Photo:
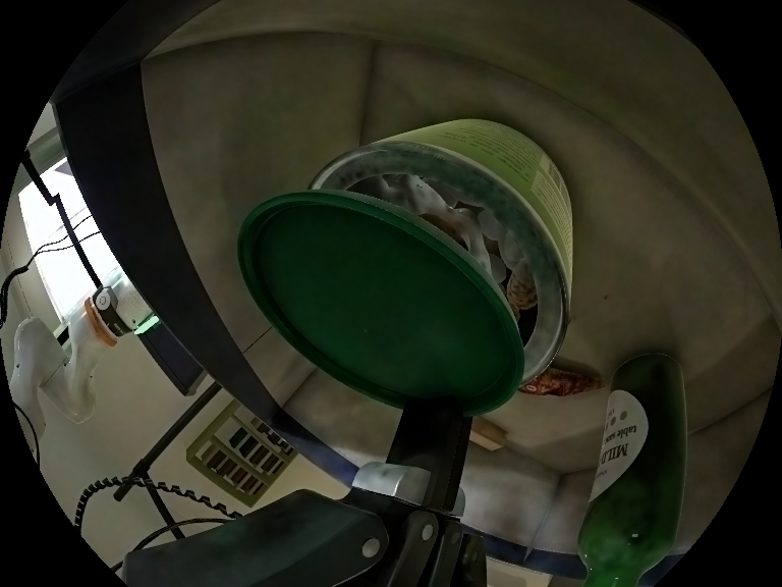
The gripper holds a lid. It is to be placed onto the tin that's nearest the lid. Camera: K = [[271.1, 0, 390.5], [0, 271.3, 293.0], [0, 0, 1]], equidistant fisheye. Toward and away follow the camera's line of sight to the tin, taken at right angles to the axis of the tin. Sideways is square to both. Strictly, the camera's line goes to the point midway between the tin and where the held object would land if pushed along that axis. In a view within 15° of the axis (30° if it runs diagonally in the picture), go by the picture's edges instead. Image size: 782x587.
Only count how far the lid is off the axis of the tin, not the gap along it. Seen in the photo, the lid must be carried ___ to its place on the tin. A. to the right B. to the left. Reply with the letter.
A
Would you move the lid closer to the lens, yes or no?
Yes
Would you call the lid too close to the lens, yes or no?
No
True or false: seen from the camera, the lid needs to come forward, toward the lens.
True
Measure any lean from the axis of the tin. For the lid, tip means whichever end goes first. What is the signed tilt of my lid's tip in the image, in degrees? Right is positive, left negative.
-8°
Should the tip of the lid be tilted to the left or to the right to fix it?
The tip should be tilted to the right.
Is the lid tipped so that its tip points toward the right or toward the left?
Its tip points toward the left.
